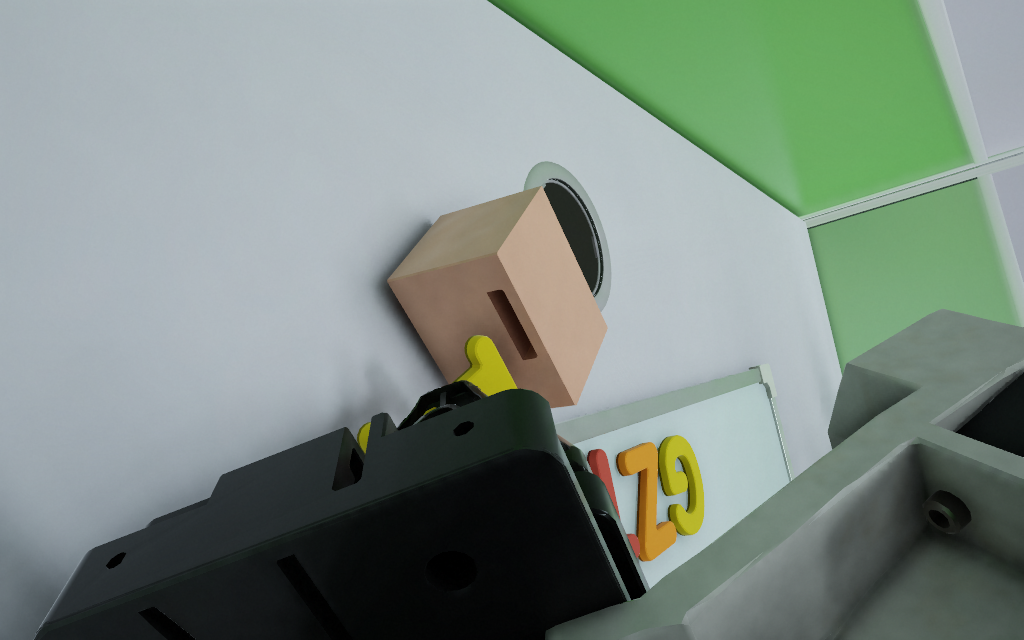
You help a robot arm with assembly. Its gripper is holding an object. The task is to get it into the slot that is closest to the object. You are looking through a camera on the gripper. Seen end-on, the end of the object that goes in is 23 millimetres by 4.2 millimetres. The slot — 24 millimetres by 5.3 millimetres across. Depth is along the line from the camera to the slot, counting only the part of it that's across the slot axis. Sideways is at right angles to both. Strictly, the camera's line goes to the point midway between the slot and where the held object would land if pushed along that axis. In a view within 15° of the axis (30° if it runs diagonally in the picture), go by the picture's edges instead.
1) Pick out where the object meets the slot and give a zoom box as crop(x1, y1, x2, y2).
crop(410, 230, 610, 430)
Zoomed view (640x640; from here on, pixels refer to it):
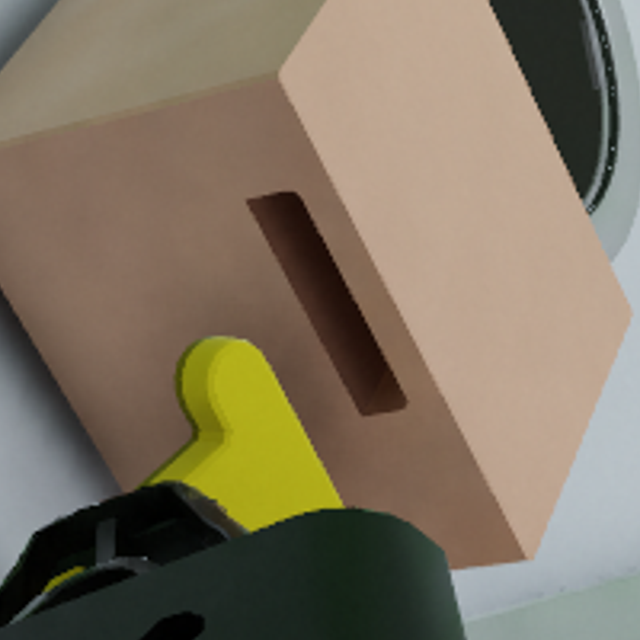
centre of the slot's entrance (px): [329, 306]
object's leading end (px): [296, 433]
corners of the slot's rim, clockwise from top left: [244, 199], [296, 188], [412, 408], [361, 417]
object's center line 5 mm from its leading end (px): [257, 469]
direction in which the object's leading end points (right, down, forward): [0.63, -0.56, 0.54]
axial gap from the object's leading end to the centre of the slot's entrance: 14.9 mm
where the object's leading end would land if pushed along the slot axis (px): [354, 327]

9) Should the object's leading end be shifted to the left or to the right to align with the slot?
left

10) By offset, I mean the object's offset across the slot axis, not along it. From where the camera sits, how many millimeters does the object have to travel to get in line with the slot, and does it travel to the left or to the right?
2.8 mm, to the left

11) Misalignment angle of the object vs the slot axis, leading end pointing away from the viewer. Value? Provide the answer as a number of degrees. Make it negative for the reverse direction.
-13

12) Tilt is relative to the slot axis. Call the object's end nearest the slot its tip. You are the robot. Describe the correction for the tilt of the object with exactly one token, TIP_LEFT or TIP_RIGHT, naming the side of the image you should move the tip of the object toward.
TIP_LEFT

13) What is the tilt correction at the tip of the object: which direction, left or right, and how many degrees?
Left, 16°

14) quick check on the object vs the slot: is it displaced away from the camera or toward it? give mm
away from the camera, 0.8 mm

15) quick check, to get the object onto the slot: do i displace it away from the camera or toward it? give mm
toward the camera, 0.8 mm
